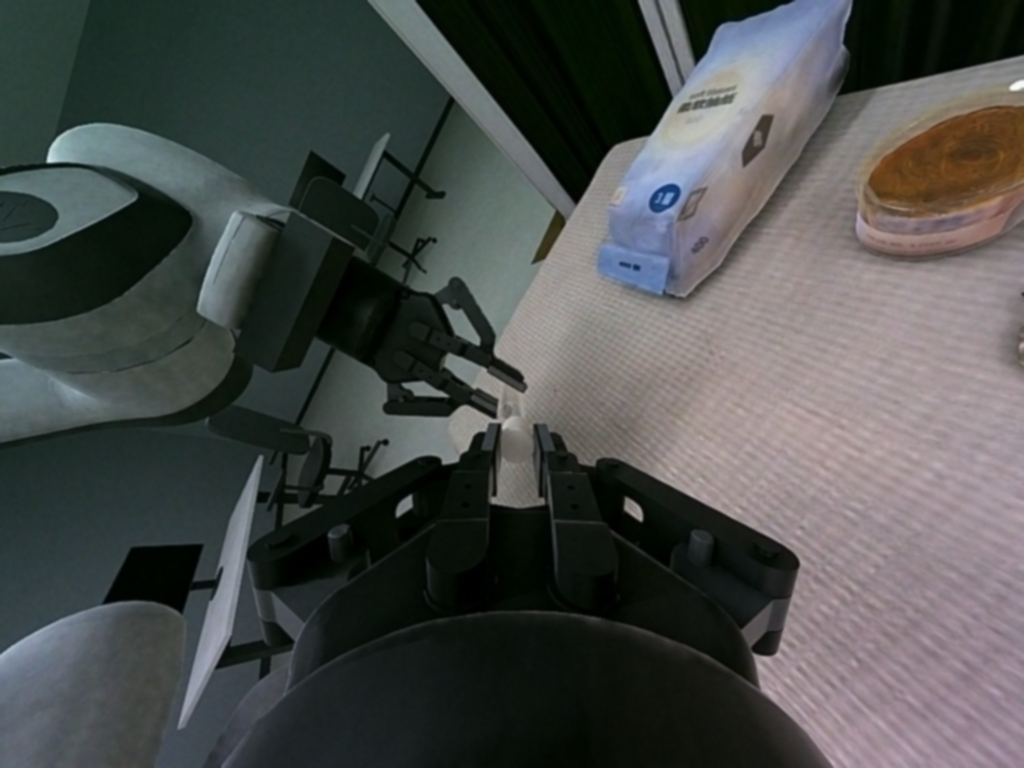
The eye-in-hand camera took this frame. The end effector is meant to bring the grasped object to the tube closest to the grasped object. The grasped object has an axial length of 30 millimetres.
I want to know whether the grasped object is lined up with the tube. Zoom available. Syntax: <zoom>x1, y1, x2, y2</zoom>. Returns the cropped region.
<zoom>460, 390, 560, 490</zoom>
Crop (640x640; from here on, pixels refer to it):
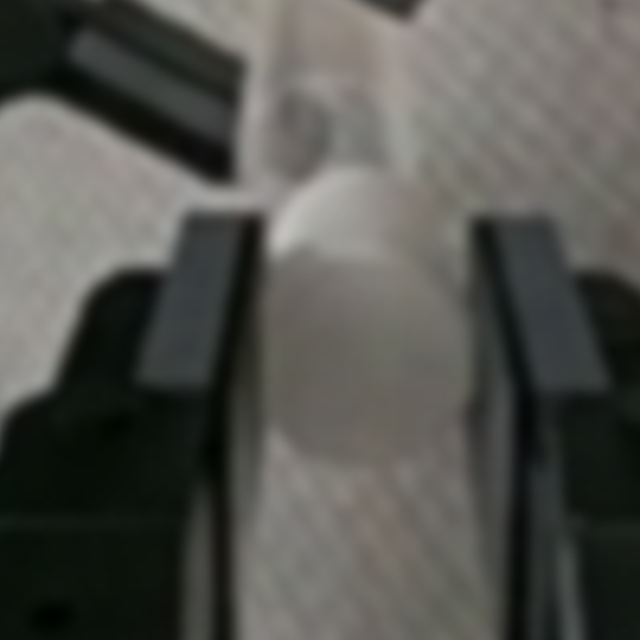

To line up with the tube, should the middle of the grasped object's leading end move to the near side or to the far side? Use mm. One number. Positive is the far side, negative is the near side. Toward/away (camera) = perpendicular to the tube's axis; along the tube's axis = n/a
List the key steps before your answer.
Leading end at (360, 243), tube at (326, 162)
Gap along the axis ≈ 26.3 mm
Pushed straight in, it lands at (354, 163)
Its miss has a component of 1.6 px to the far side
Scale that way ≈ 8.69 px/mm
Offset = 1.6 / 8.69 = 0.2 mm
Answer: -0.2
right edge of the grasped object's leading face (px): (444, 240)
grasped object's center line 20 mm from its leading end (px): (361, 319)
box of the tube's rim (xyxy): [247, 86, 405, 238]
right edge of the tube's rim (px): (406, 159)
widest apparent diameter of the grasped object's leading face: 169 px
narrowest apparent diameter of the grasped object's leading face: 160 px
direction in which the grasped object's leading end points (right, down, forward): [0.01, -0.18, 0.98]
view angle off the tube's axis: 17°
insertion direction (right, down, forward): [-0.01, -0.19, 0.98]
